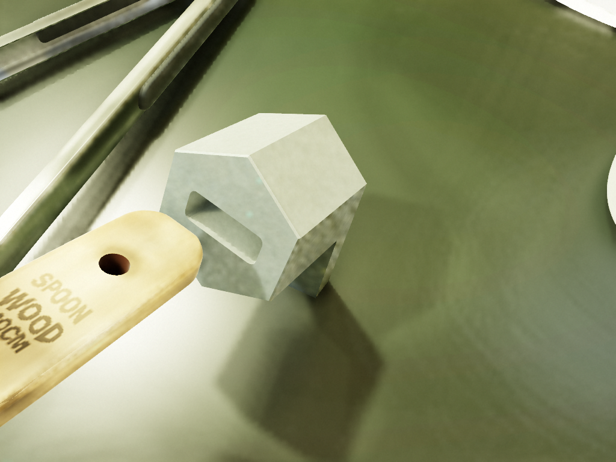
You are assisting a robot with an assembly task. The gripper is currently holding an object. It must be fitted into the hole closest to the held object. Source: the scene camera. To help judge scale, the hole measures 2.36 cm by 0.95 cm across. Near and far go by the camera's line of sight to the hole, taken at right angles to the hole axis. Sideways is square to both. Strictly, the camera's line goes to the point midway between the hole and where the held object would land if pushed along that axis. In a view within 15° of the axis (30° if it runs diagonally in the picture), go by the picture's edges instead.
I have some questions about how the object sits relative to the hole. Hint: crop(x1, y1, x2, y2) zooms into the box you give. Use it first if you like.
crop(0, 70, 360, 430)
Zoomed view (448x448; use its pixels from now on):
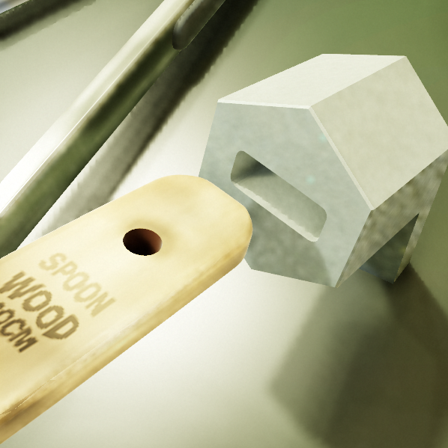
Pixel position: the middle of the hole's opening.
[277, 196]
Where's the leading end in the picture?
[225, 204]
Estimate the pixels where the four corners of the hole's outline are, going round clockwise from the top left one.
[238, 147], [329, 212], [315, 245], [228, 181]
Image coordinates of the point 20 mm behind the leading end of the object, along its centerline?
[147, 253]
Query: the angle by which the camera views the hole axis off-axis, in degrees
45.8
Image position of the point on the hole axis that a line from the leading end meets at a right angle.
[236, 222]
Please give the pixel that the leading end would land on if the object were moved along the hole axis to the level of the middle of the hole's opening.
[266, 179]
